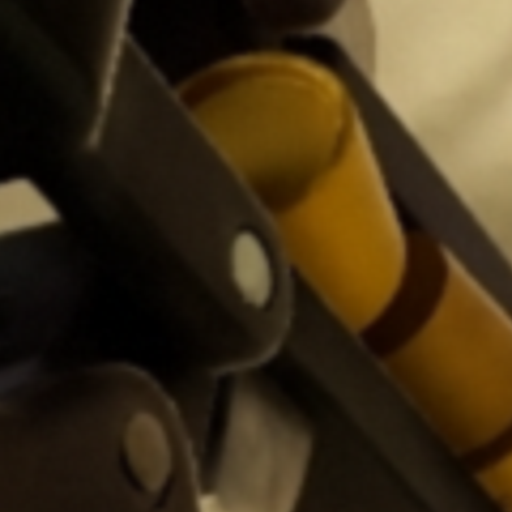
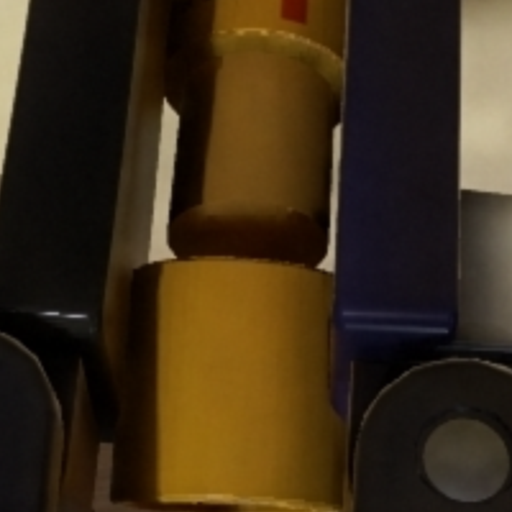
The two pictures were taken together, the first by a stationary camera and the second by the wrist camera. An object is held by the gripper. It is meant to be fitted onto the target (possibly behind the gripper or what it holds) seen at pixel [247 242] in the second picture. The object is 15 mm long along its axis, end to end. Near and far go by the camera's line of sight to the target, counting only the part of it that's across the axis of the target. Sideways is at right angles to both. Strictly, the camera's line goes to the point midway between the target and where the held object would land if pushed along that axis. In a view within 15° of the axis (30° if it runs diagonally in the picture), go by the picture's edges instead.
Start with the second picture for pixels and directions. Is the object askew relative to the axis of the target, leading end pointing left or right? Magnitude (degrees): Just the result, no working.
Left, 1°
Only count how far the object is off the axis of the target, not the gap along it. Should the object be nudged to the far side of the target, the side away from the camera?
Yes
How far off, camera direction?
3.5 mm too close to the camera.
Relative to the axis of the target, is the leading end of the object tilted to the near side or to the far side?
Near side
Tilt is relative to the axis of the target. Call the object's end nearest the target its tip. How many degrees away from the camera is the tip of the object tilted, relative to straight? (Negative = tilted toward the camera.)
-19°
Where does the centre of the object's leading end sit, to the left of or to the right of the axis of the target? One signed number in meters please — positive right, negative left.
-0.0004
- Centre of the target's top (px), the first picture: (379, 297)
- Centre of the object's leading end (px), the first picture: (302, 273)
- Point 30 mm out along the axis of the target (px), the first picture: (134, 43)
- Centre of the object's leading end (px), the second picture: (239, 278)
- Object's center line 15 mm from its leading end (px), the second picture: (227, 505)
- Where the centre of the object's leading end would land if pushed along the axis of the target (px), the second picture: (244, 217)
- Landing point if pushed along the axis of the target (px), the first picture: (339, 310)
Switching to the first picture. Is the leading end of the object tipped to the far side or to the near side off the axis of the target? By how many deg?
Far side, 12°
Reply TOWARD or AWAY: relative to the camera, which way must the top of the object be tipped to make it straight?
AWAY
